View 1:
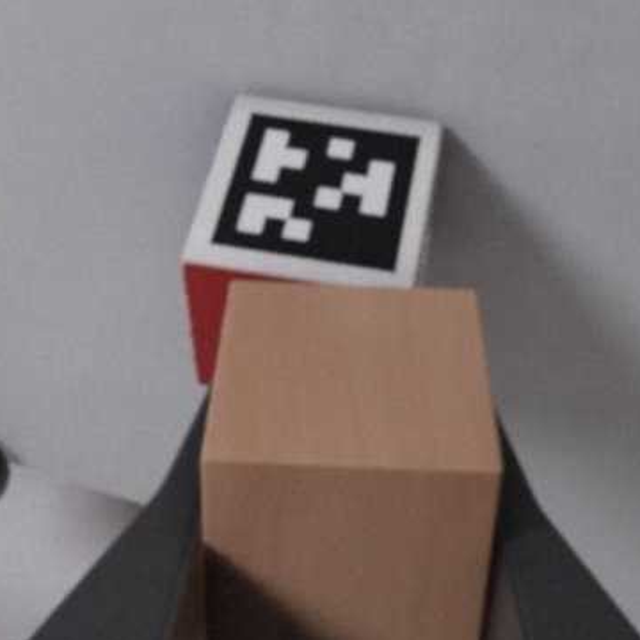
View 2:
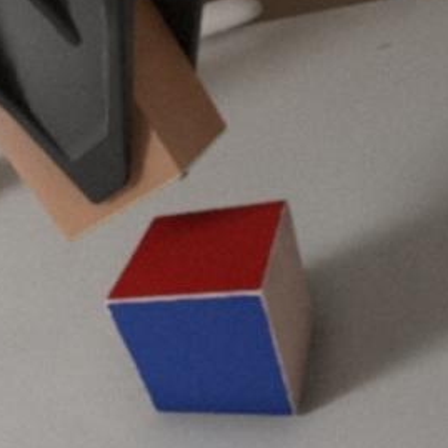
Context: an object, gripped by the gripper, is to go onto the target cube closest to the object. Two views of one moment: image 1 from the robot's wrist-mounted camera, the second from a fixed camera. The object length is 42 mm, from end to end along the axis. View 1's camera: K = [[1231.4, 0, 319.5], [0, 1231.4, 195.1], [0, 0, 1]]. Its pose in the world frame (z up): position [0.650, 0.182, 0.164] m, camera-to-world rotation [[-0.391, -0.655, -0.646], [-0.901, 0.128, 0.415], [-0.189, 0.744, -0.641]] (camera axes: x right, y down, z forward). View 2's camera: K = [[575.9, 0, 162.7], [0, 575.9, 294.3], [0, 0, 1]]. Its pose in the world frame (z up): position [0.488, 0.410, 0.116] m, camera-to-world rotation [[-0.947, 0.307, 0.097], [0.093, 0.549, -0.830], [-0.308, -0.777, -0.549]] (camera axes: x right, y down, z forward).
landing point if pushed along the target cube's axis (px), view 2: (168, 227)
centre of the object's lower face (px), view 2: (153, 185)

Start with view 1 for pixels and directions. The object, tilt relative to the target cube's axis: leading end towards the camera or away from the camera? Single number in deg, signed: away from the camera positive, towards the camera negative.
+21

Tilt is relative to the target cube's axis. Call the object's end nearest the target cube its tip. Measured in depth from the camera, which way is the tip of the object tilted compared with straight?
Away from the camera
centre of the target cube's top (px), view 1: (295, 345)
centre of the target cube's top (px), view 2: (199, 247)

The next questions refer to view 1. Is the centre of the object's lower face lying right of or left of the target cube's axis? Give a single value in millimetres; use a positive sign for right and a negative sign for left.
+10

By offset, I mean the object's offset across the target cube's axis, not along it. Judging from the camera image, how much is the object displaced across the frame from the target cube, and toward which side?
10 mm toward the right
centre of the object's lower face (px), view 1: (348, 380)
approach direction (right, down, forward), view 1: [0.19, -0.74, 0.64]
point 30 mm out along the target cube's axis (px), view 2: (163, 139)

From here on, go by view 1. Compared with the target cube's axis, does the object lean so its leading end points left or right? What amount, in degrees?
6° left

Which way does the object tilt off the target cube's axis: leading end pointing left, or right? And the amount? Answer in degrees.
6° left
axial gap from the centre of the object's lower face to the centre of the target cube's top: 13 mm
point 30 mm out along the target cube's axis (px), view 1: (258, 494)
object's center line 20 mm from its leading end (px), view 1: (347, 463)
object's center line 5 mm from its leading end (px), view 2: (143, 169)
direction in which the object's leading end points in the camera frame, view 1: [0.03, -0.49, 0.87]

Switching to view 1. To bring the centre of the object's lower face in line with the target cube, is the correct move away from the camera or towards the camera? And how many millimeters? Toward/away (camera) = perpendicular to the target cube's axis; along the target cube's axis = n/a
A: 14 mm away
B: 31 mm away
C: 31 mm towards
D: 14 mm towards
A

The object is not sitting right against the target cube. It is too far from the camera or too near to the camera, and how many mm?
Too near to the camera, by 14 mm.
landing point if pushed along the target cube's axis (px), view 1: (362, 315)
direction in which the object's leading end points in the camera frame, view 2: [0.55, 0.79, 0.26]
